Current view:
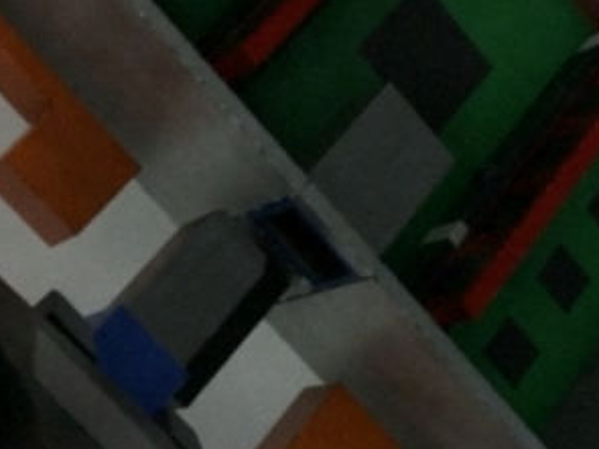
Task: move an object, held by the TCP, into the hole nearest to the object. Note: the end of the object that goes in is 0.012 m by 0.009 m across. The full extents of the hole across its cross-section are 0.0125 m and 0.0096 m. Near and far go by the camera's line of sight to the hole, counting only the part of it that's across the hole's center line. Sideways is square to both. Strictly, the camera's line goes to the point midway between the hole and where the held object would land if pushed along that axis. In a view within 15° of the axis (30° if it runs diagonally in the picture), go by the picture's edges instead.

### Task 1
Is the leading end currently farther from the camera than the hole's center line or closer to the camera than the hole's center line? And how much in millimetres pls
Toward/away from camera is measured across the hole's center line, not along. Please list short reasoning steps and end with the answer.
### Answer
Leading end at (233, 236), hole at (302, 246)
Gap along the axis ≈ 8.6 mm
Pushed straight in, it lands at (267, 198)
Its miss has a component of 12.6 px closer to the camera
Scale that way ≈ 3.13 px/mm
Offset = 12.6 / 3.13 = 4.0 mm
So: 4.0 mm closer
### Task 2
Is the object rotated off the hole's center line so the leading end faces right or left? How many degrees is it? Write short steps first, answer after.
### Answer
Leading end at (233, 236)
20 mm back along its center line: (151, 329)
If it were straight, that would be at (148, 330)
The difference has a component of 1.1 px right
At about 7.11 px/mm, that's 1.1 / 7.11 = 0.2 mm
Its back end leans asin(0.2 / 20) = 1° that way, so its leading end points left
So: 1 degree left
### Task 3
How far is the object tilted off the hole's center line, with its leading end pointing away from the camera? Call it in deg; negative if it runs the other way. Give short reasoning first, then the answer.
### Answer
Leading end at (233, 236)
20 mm back along its center line: (151, 329)
If it were straight, that would be at (148, 330)
The difference has a component of 1.9 px closer to the camera
At about 2.58 px/mm, that's 1.9 / 2.58 = 0.7 mm
Its back end leans asin(0.7 / 20) = 2° that way, so its leading end points farther from the camera
So: 2
